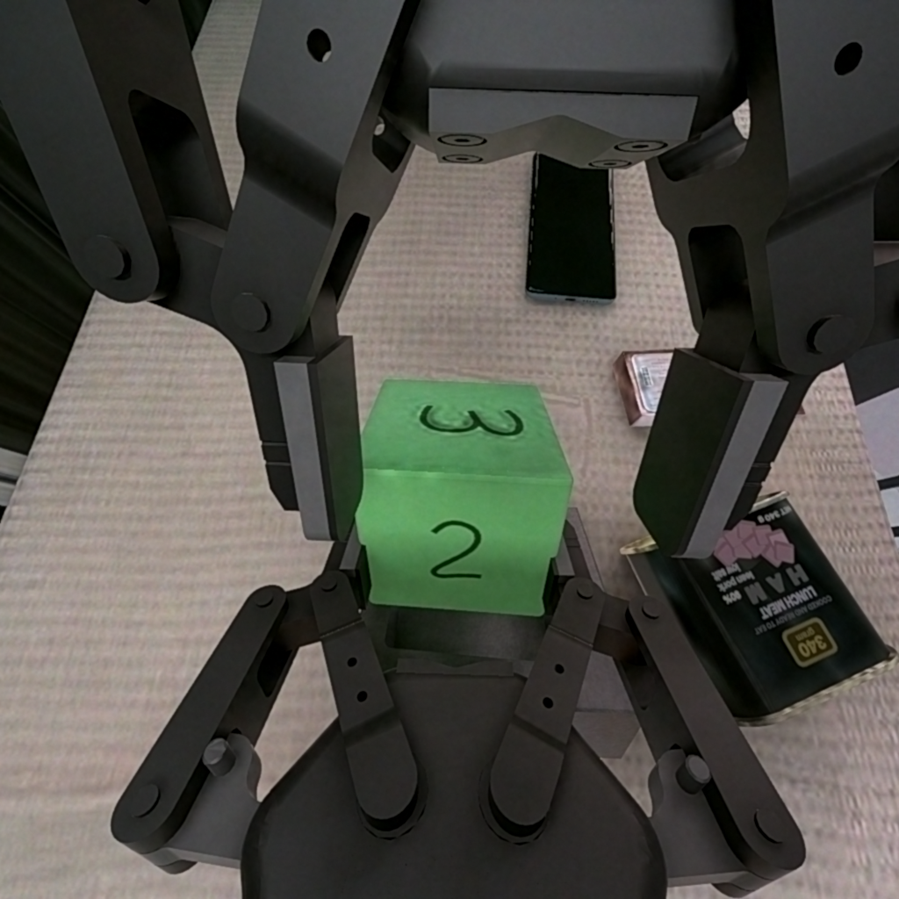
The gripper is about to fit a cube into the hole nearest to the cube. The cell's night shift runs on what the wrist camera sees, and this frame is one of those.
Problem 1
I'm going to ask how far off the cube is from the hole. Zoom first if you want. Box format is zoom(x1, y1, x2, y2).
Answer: zoom(270, 280, 690, 700)
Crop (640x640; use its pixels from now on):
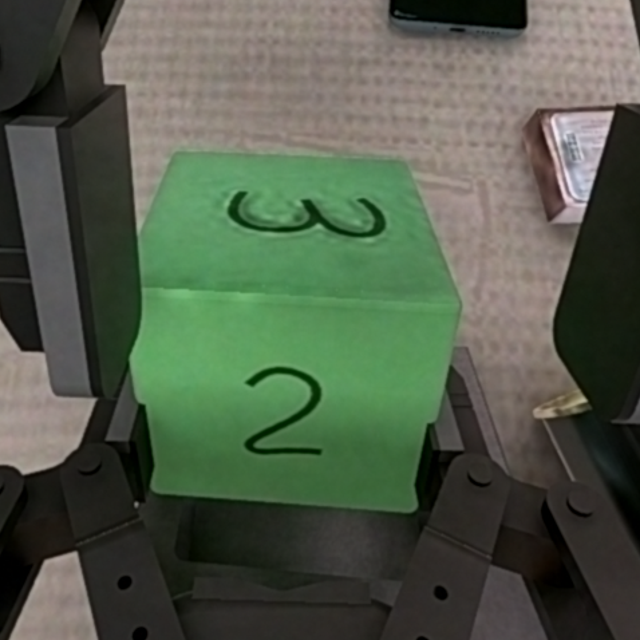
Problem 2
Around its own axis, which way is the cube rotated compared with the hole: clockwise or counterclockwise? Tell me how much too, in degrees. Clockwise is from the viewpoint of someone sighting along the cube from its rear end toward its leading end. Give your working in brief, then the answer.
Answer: Across its leading end, its midline runs from (170, 401) to (396, 406)
Matched to the hole, that would run from (170, 400) to (396, 407)
So it's rolled about 1° counterclockwise
Answer: Counterclockwise, 1°
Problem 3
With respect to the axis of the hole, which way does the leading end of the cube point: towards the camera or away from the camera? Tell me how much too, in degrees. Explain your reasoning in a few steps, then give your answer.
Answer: If it were straight, the cube would be seen about 43° from end-on
It's seen about 43° from end-on
Its rear end leans 43 - 43 = 0°
Answer: 0°
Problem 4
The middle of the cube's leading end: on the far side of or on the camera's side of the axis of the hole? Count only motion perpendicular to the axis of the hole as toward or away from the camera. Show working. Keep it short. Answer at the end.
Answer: Leading end at (283, 404), hole at (308, 455)
Gap along the axis ≈ 15.7 mm
Pushed straight in, it lands at (282, 437)
Its miss has a component of 16.3 px away from the camera
Scale that way ≈ 2.53 px/mm
Offset = 16.3 / 2.53 = 6.4 mm
Answer: Far side
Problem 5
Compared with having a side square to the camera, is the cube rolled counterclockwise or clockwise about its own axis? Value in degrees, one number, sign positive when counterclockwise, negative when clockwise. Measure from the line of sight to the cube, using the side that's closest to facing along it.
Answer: 0
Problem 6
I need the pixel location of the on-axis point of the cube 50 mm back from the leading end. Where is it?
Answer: (286, 271)
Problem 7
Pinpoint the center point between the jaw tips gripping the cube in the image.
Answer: (284, 366)
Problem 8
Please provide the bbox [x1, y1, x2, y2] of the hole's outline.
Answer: [169, 365, 452, 583]
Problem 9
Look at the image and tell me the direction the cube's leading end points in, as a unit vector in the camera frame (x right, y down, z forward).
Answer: [-0.01, 0.84, 0.54]
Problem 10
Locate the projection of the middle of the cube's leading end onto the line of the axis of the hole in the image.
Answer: (310, 421)
